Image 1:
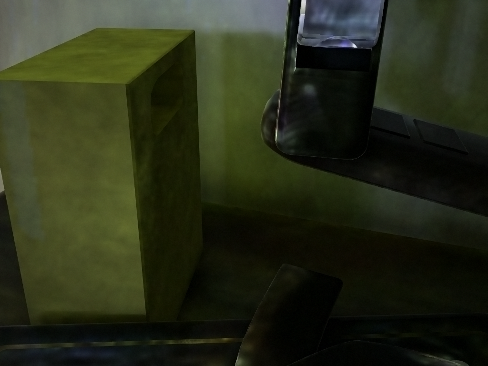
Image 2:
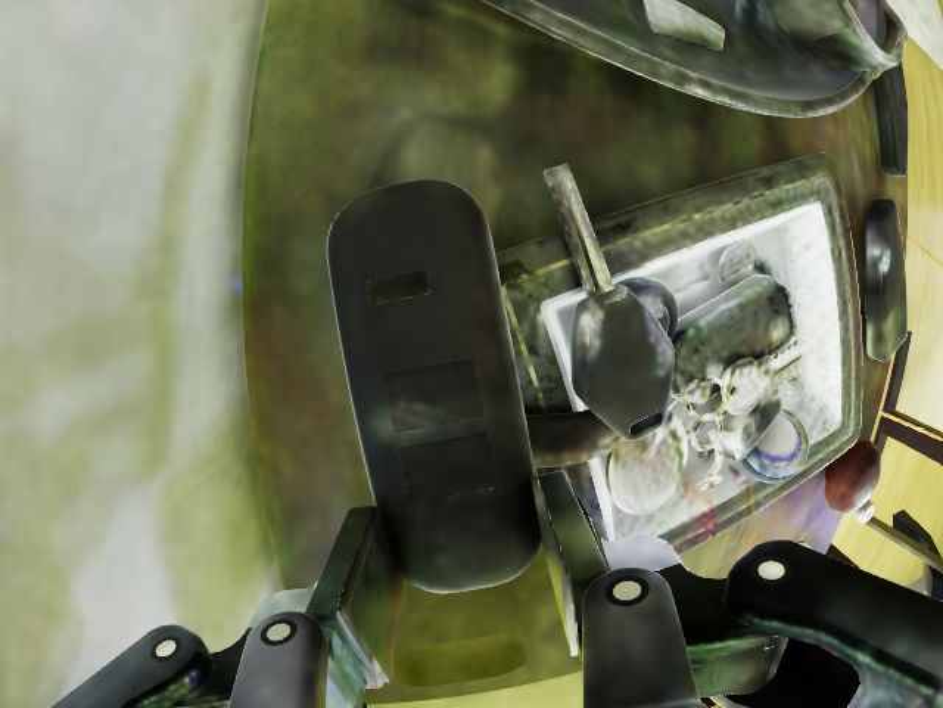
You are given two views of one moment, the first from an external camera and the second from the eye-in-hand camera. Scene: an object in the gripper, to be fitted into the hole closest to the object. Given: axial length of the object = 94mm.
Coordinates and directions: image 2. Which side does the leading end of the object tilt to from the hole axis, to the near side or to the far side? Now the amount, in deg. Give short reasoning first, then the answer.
If it were straight, the object would be seen about 46° from end-on
It's seen about 60° from end-on
Its tail end leans 60 - 46 = 14° to the far side, so its leading end points to the near side
Answer: near side, 14°
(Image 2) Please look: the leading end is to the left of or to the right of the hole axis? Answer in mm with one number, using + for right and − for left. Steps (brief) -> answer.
Leading end at [475, 584], hole at [459, 661]
Gap along the axis ≈ 29.1 mm
Pushed straight in, it lands at [493, 652]
Its miss has a component of 35.0 px right
Scale that way ≈ 3.62 px/mm
Offset = 35.0 / 3.62 = 9.7 mm
Answer: 9.7
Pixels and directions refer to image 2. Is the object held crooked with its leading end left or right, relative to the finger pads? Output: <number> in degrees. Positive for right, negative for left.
-1
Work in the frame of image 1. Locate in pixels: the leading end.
[263, 111]
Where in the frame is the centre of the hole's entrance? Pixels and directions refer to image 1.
[168, 95]
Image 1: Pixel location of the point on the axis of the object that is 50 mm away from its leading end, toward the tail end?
[441, 161]
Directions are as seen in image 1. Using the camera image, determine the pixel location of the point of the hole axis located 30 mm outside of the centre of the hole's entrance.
[270, 99]
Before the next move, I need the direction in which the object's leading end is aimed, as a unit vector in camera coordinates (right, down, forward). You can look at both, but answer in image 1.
[-0.96, -0.27, 0.02]
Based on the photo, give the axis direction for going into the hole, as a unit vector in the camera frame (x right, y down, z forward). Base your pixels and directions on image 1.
[-0.99, -0.05, 0.12]
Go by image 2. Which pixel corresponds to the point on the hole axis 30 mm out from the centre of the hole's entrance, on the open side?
[434, 591]
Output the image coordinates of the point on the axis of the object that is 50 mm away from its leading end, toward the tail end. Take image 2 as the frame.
[431, 379]
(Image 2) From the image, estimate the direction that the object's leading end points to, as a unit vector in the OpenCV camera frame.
[0.19, 0.98, 0.01]
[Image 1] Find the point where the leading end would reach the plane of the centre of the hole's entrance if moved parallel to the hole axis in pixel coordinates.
[160, 108]
